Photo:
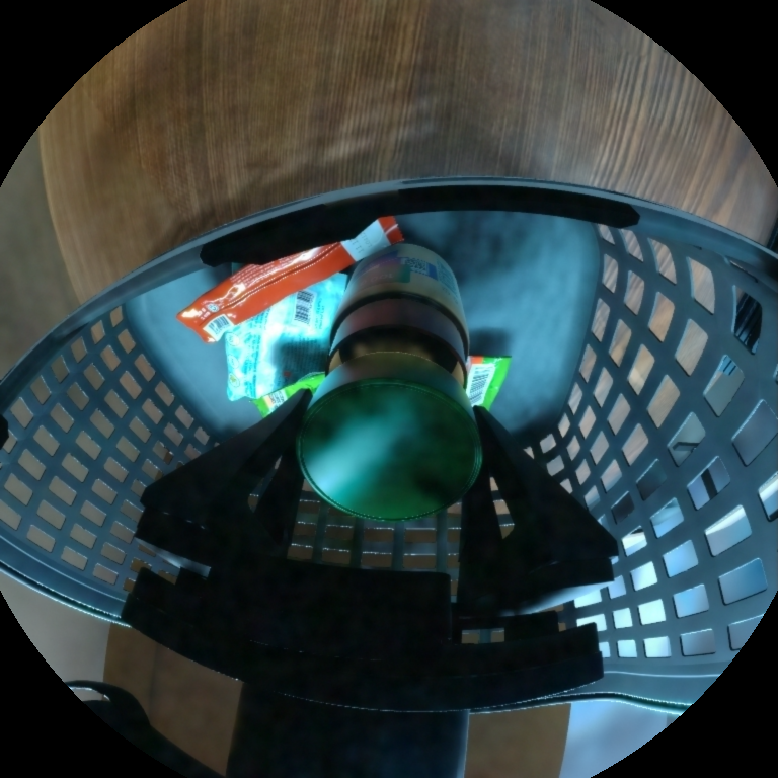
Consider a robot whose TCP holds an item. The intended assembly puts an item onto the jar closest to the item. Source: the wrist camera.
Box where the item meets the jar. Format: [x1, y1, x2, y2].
[260, 300, 540, 580]
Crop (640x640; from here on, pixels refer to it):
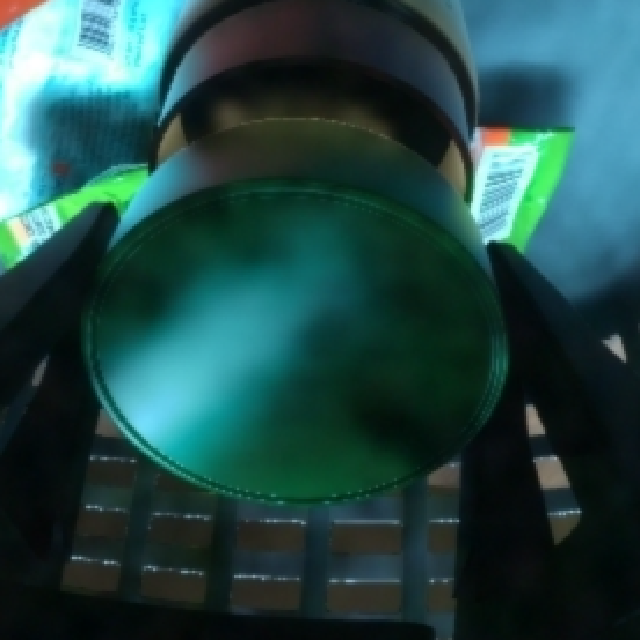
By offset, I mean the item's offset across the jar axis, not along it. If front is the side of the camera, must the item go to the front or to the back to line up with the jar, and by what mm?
To the front, 9.0 mm.
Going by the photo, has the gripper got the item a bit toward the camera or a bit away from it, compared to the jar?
A bit away from the camera, 9.0 mm.
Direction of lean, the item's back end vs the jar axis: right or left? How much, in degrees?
0 degrees
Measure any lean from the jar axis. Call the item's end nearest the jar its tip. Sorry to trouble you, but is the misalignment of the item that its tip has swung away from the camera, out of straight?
Yes
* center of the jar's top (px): (309, 194)
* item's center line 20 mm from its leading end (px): (291, 372)
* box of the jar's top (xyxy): [148, 55, 475, 294]
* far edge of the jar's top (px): (299, 293)
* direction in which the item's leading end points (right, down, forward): [0.06, -0.46, 0.89]
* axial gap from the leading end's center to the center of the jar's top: 16.1 mm
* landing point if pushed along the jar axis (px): (305, 228)
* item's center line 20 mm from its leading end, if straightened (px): (288, 397)
